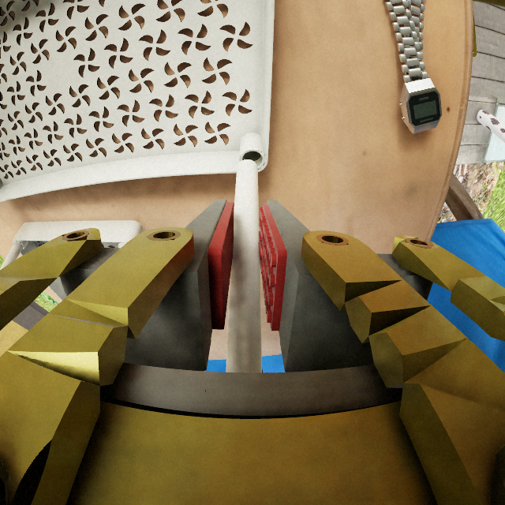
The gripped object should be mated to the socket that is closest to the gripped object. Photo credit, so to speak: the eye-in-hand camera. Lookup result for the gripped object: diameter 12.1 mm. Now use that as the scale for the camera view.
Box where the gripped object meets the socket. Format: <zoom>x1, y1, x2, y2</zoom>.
<zoom>190, 120, 290, 220</zoom>
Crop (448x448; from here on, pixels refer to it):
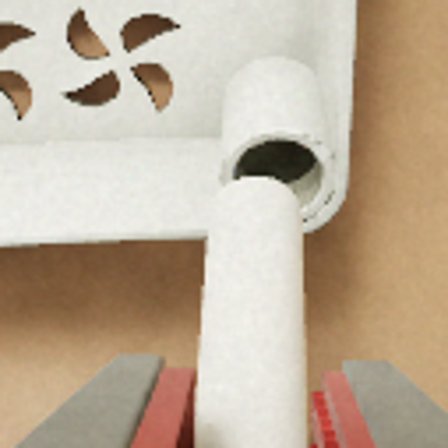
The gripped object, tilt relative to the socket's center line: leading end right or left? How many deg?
1° right
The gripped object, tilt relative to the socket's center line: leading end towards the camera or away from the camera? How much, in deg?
3° towards
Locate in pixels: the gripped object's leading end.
(255, 213)
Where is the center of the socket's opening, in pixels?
(278, 179)
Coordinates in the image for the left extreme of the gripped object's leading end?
(209, 214)
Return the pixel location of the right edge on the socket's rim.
(323, 178)
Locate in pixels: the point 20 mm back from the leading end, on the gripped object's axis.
(253, 307)
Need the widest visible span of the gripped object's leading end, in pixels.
91
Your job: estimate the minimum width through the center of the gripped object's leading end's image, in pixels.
73
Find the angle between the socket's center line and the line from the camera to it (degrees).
30
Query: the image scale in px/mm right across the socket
7.2
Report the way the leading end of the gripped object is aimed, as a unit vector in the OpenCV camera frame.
[0.00, -0.81, 0.59]
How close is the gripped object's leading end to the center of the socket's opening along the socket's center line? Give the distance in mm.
9 mm
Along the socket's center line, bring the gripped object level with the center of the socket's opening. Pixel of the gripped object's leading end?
(255, 181)
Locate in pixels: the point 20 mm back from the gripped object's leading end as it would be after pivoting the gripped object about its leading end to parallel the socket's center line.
(257, 300)
